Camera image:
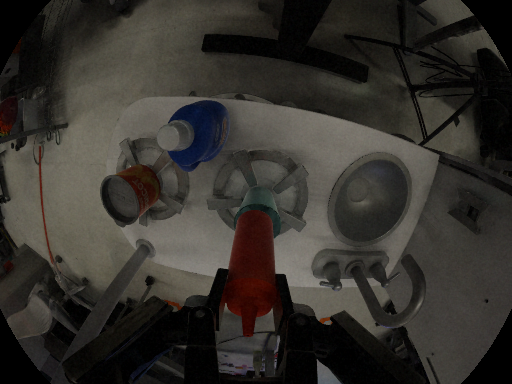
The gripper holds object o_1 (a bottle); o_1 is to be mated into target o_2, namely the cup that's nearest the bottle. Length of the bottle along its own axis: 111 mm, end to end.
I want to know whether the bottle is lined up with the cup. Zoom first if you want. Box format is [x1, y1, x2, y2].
[130, 140, 350, 360]
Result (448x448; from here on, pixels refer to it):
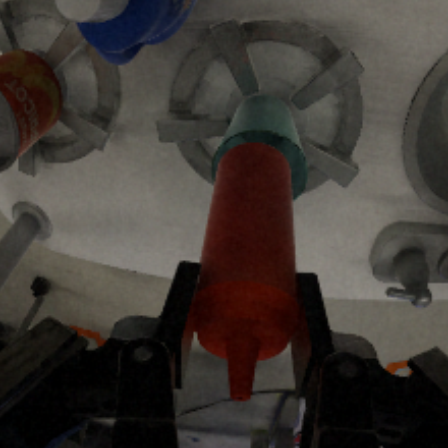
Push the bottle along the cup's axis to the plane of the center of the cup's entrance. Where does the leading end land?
[254, 164]
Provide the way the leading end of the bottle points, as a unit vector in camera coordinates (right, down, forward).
[0.03, -0.41, 0.91]
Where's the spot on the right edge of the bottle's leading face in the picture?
[290, 175]
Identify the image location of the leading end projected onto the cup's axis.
[258, 182]
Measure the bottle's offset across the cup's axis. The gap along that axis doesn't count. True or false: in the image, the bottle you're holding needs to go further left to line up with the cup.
False
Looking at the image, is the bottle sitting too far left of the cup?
Yes
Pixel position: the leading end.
[254, 172]
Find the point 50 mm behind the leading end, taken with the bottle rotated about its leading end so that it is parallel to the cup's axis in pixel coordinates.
[248, 241]
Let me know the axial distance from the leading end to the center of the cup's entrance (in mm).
9 mm
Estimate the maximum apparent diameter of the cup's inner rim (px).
93 px
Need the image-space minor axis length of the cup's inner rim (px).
78 px
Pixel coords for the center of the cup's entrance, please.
[259, 173]
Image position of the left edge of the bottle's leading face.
[217, 170]
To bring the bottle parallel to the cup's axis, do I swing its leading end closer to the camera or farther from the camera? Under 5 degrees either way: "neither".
neither
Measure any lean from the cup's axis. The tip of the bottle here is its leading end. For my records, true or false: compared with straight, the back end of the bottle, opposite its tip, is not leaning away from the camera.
False
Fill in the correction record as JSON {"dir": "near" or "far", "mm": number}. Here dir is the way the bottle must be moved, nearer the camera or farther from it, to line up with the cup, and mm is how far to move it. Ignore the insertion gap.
{"dir": "far", "mm": 5}
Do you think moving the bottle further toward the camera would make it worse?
Yes
